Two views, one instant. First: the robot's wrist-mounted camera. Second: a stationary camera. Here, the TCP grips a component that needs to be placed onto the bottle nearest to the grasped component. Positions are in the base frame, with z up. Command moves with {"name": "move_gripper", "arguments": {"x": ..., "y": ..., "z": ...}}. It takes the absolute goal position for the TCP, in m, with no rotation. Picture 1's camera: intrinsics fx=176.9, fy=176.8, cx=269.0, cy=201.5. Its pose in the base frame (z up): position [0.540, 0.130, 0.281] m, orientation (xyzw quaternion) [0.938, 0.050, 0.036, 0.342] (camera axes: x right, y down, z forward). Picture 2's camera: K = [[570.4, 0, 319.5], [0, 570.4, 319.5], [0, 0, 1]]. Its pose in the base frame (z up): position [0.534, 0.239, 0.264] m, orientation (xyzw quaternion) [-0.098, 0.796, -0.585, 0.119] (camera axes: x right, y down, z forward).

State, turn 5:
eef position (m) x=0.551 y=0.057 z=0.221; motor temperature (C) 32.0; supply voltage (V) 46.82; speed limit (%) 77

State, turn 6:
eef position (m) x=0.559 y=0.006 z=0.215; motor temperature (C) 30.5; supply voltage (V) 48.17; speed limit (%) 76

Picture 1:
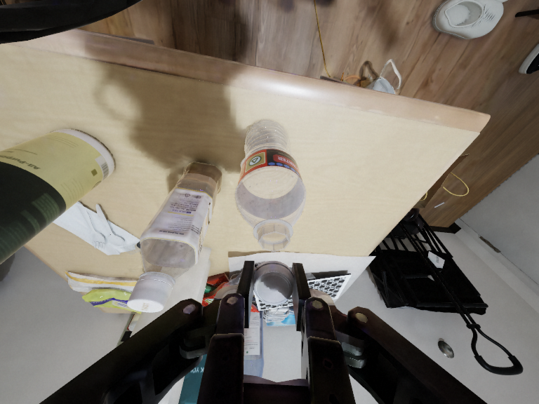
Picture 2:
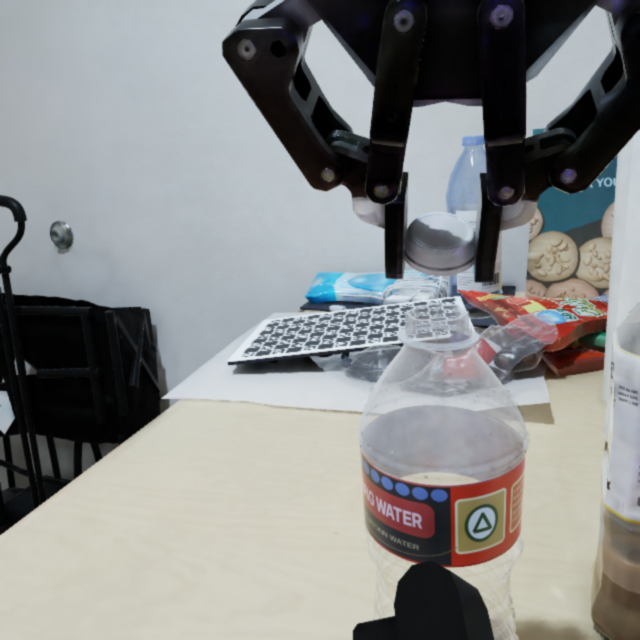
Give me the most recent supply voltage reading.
48.17 V

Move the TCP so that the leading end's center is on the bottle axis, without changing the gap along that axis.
{"name": "move_gripper", "arguments": {"x": 0.559, "y": 0.021, "z": 0.215}}

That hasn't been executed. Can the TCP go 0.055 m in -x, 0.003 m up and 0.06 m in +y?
{"name": "move_gripper", "arguments": {"x": 0.504, "y": 0.066, "z": 0.218}}
